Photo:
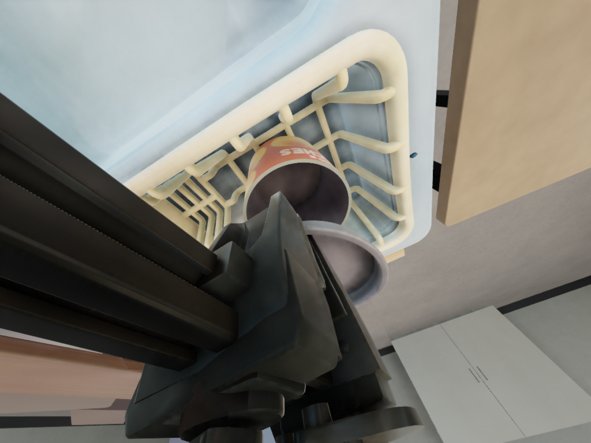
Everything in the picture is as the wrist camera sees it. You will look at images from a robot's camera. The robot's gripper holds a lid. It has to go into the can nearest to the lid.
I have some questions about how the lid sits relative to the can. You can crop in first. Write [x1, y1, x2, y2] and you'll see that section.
[200, 140, 410, 350]
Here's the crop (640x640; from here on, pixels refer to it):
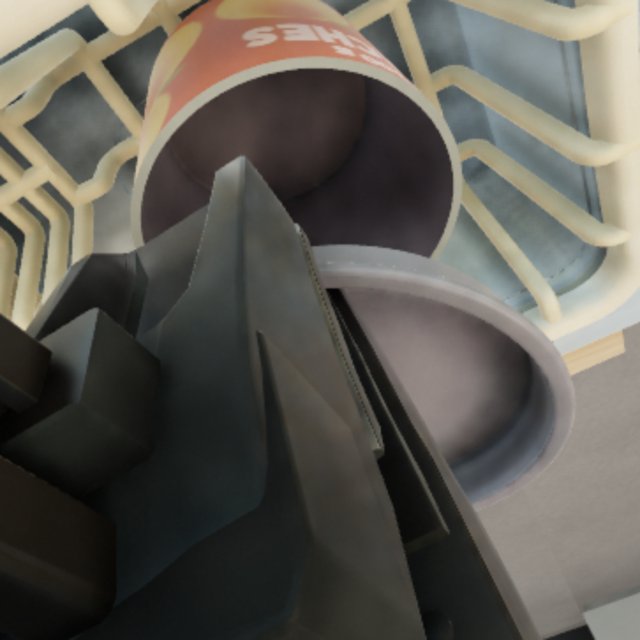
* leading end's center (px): (341, 385)
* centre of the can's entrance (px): (302, 223)
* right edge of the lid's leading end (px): (534, 366)
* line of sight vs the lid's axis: 53°
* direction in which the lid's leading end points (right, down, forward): [0.07, -0.63, 0.77]
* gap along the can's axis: 30 mm
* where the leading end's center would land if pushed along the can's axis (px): (306, 270)
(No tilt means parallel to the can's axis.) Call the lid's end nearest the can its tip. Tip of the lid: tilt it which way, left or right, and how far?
14° to the left
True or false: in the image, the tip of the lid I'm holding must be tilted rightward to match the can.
False
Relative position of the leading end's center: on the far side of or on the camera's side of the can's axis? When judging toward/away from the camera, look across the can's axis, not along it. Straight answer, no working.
far side
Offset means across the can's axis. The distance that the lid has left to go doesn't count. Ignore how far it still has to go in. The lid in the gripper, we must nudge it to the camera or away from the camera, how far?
To the camera, 12 mm.
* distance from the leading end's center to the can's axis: 12 mm
